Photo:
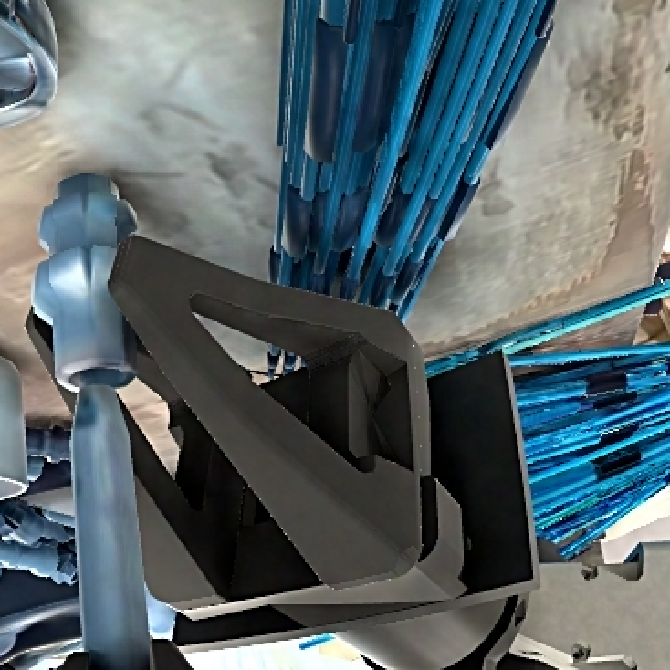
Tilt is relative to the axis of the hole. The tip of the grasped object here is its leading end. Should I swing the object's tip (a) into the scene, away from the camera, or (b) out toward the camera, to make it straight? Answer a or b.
b
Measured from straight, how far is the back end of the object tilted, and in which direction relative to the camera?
4°, toward the camera
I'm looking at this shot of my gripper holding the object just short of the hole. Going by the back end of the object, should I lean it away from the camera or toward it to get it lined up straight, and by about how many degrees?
Away from the camera, 4°
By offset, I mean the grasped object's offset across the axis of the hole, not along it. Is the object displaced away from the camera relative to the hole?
No
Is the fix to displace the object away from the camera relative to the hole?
Yes
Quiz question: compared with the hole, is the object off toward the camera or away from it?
Toward it
